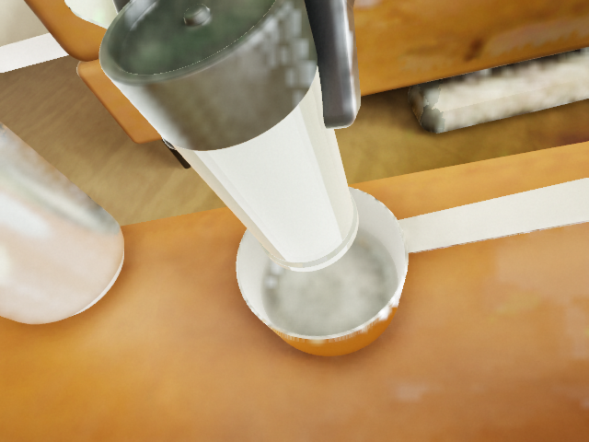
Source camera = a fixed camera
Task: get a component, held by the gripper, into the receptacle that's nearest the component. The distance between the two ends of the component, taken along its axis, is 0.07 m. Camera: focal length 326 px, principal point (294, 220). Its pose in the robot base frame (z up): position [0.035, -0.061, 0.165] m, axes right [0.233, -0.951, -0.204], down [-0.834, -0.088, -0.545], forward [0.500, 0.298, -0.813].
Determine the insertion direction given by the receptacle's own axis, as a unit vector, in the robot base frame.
[0.00, 0.00, -1.00]

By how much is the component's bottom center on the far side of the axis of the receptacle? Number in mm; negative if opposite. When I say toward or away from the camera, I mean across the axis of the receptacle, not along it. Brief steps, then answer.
Bottom at (307, 223), receptacle at (317, 250)
Gap along the axis ≈ 2.6 mm
Pushed straight in, it lands at (308, 228)
Its miss has a component of 24.4 px away from the camera
Scale that way ≈ 2.63 px/mm
Offset = 24.4 / 2.63 = 9.3 mm
Answer: 9.3

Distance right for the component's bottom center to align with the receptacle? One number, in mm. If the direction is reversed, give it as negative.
0.6

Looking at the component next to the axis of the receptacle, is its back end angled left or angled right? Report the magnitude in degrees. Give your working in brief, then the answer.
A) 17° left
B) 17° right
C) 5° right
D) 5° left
Bottom at (307, 223)
50 mm back along its center line: (246, 109)
If it were straight, that would be at (265, 90)
The difference has a component of 22.8 px left
At about 5.0 px/mm, that's 22.8 / 5.0 = 4.6 mm
Its back end leans asin(4.6 / 50) = 5° that way, so its bottom points right
Answer: D

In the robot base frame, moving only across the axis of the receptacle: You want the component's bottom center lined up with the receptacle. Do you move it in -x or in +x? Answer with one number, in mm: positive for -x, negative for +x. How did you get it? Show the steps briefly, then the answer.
Move right ≈ 0.6 mm, along [0.45, -0.89, 0.00]
Move away from the camera ≈ -9.3 mm, along [0.89, 0.45, 0.00]
x: 0.6 × 0.45 + -9.3 × 0.89 = -8.0 mm
Answer: 8.0

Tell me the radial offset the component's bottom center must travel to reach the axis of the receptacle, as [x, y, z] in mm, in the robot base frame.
[-8.0, -4.7, 0.0]

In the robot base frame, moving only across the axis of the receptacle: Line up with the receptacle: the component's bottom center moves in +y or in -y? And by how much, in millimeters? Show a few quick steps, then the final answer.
Move right ≈ 0.6 mm, along [0.45, -0.89, 0.00]
Move away from the camera ≈ -9.3 mm, along [0.89, 0.45, 0.00]
y: 0.6 × -0.89 + -9.3 × 0.45 = -4.7 mm
Answer: 4.7 mm -y

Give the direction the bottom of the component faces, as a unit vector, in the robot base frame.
[0.10, -0.05, -0.99]

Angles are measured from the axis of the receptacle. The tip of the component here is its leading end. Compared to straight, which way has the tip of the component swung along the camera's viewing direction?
Away from the camera

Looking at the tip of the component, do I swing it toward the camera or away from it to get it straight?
Toward

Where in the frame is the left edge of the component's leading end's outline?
(261, 240)

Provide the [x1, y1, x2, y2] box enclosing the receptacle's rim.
[238, 185, 405, 336]

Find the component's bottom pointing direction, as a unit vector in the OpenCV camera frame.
[0.27, 0.46, 0.84]

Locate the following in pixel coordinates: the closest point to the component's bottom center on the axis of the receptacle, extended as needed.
(316, 246)
